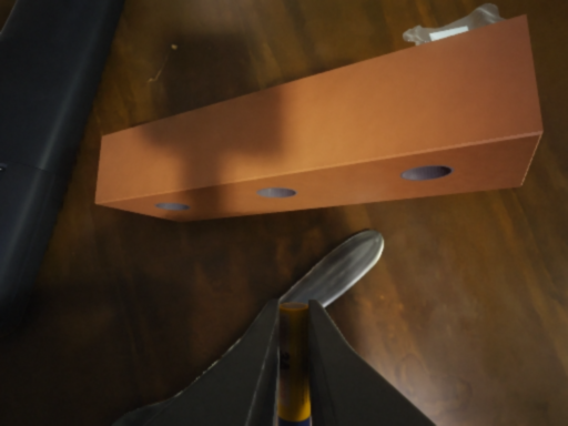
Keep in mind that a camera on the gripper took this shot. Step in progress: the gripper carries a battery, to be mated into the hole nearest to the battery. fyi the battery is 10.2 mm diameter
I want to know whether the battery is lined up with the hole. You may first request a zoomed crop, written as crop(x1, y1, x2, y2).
crop(90, 86, 430, 426)
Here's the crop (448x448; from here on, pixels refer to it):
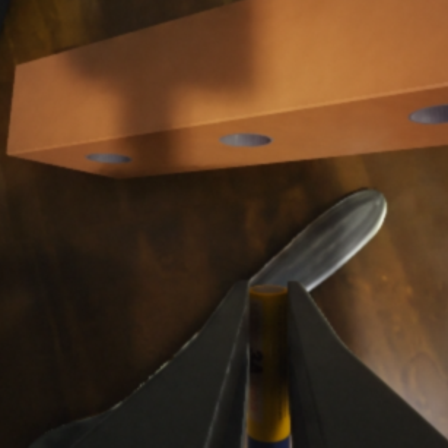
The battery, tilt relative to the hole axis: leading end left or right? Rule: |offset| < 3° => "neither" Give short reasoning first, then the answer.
Leading end at (268, 288)
30 mm back along its center line: (268, 416)
If it were straight, that would be at (268, 425)
The difference has a component of 0.5 px right
At about 4.32 px/mm, that's 0.5 / 4.32 = 0.1 mm
Its tail end leans asin(0.1 / 30) = 0° that way
Answer: neither
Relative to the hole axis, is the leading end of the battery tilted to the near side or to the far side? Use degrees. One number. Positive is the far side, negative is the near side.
-10
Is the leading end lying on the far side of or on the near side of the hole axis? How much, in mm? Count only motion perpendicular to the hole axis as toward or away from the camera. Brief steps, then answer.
Leading end at (268, 288), hole at (246, 140)
Gap along the axis ≈ 35.0 mm
Pushed straight in, it lands at (267, 145)
Its miss has a component of 5.3 px to the far side
Scale that way ≈ 0.99 px/mm
Offset = 5.3 / 0.99 = 5.4 mm
Answer: far side, 5.4 mm
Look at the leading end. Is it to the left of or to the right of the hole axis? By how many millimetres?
right, 5.3 mm
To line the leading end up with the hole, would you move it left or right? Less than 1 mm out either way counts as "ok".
left
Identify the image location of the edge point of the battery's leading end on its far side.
(267, 284)
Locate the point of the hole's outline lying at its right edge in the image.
(271, 140)
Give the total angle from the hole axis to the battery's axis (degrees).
10°
